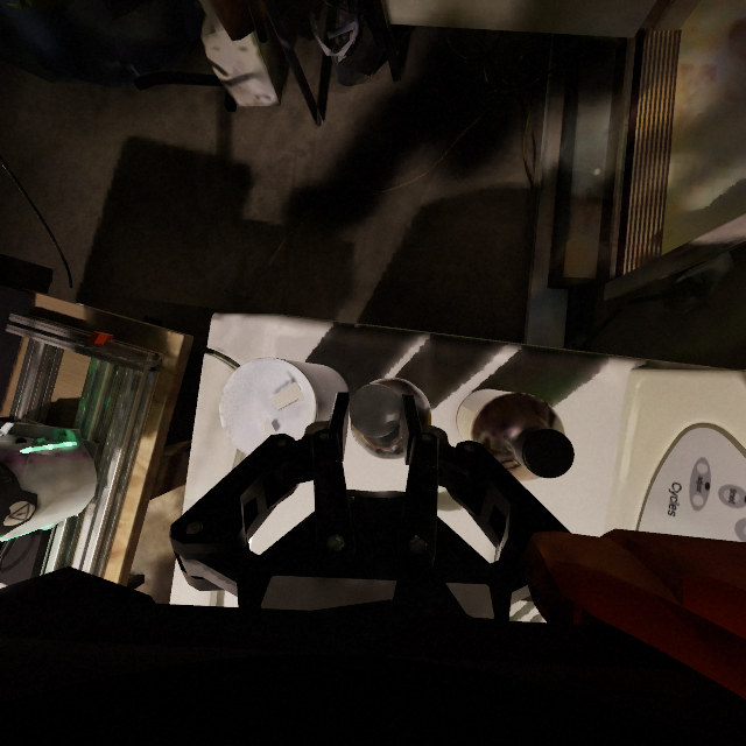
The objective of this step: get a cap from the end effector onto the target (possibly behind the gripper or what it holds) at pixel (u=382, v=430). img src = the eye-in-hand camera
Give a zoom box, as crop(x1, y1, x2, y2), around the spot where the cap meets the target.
crop(300, 320, 440, 460)
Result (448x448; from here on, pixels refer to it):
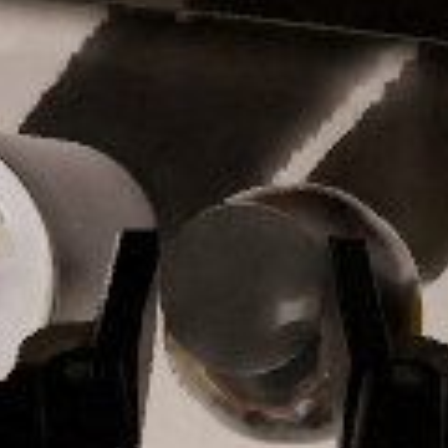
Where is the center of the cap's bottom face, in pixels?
(241, 280)
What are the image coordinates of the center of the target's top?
(265, 351)
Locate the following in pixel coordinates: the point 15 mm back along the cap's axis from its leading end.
(244, 288)
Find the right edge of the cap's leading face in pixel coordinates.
(321, 280)
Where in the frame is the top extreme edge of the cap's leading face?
(241, 200)
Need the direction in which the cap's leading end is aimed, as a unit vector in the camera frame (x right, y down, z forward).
[-0.03, 0.02, 1.00]
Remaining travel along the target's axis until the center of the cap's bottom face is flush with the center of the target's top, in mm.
Can't tell exactly when looking along the axis: roughly 0 to 10 mm. A look from the side would help.
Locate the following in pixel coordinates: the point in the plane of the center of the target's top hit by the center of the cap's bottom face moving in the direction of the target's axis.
(245, 278)
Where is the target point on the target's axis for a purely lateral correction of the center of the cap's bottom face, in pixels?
(261, 355)
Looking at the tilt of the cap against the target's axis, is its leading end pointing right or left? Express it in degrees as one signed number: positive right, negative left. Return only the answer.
-9
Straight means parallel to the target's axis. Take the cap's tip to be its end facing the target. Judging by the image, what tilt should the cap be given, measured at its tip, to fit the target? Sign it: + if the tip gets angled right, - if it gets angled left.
9°
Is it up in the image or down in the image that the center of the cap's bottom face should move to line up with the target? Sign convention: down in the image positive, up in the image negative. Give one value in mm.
+14.3
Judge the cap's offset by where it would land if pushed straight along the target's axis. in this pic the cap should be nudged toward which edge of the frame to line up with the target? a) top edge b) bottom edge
b
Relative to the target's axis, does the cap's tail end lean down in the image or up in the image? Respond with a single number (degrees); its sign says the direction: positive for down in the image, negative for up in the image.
0
